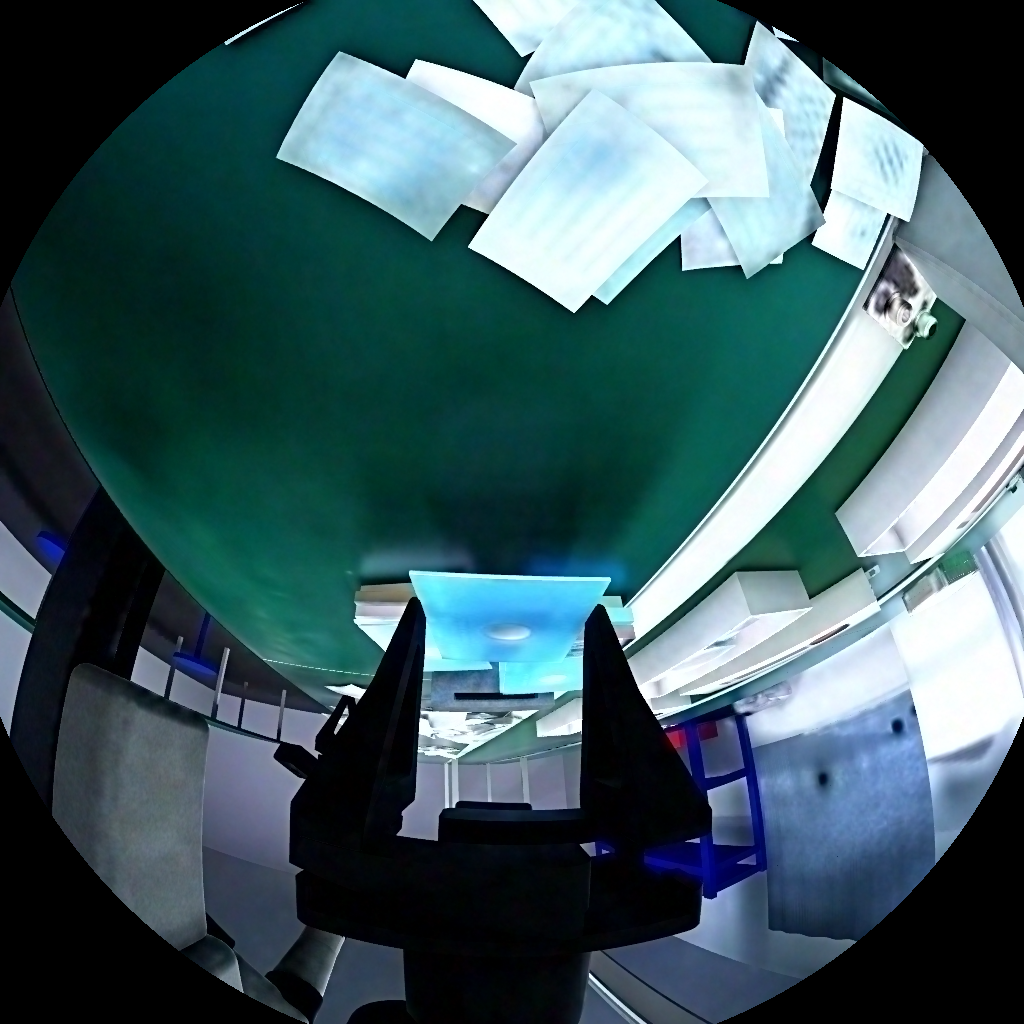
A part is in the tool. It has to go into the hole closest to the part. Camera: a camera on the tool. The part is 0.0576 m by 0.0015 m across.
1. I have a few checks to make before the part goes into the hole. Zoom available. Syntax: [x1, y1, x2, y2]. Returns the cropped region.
[380, 530, 590, 740]
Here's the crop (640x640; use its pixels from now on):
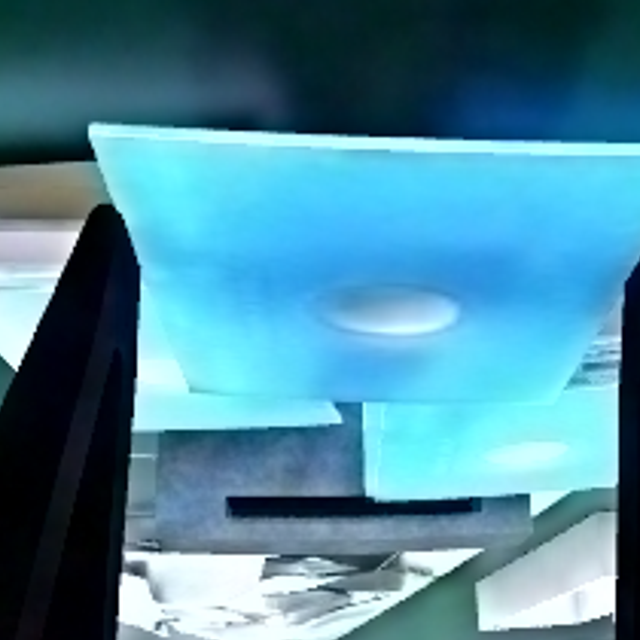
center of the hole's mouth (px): [354, 506]
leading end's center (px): [372, 399]
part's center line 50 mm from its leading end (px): [383, 286]
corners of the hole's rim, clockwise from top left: [224, 495], [481, 490], [483, 512], [224, 517]
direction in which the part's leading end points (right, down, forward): [-0.05, 0.62, 0.79]
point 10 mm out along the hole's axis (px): [356, 498]
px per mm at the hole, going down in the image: 4.0
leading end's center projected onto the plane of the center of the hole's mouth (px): [345, 517]
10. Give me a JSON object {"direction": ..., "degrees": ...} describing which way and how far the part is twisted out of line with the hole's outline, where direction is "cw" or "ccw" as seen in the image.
{"direction": "cw", "degrees": 4}
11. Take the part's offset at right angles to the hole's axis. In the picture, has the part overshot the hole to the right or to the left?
It has overshot to the left.
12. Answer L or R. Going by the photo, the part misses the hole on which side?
L
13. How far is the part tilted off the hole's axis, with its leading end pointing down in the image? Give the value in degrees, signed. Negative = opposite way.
-1
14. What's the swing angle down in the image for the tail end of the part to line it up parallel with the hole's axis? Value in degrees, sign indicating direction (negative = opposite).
-1
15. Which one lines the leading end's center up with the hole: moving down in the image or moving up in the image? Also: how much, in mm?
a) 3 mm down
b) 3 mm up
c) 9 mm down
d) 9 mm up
b
